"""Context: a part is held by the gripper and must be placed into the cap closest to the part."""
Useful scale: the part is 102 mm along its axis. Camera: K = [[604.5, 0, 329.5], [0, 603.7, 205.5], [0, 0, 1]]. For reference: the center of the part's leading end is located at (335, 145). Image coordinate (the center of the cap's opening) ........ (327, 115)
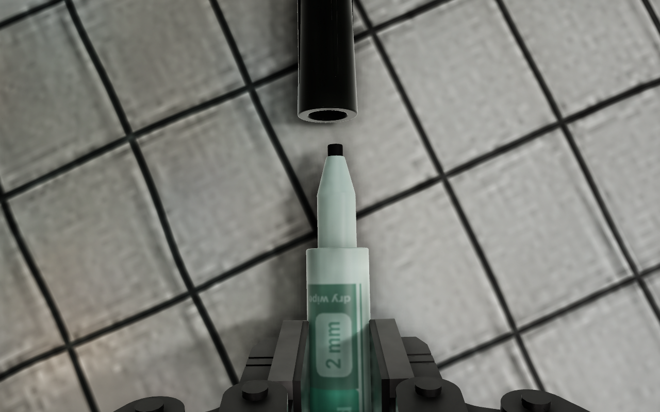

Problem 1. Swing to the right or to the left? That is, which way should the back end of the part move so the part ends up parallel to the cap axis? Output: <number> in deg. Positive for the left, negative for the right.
0
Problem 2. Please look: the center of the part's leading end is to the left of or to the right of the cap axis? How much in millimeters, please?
Right, 1.8 mm
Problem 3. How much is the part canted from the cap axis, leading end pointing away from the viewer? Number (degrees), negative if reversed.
0
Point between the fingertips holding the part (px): (339, 366)
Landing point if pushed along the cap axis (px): (334, 115)
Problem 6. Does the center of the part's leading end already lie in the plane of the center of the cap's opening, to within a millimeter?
No
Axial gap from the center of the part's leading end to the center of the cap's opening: 8.0 mm
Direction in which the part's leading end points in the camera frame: [-0.02, -0.99, 0.11]
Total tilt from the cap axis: 0°
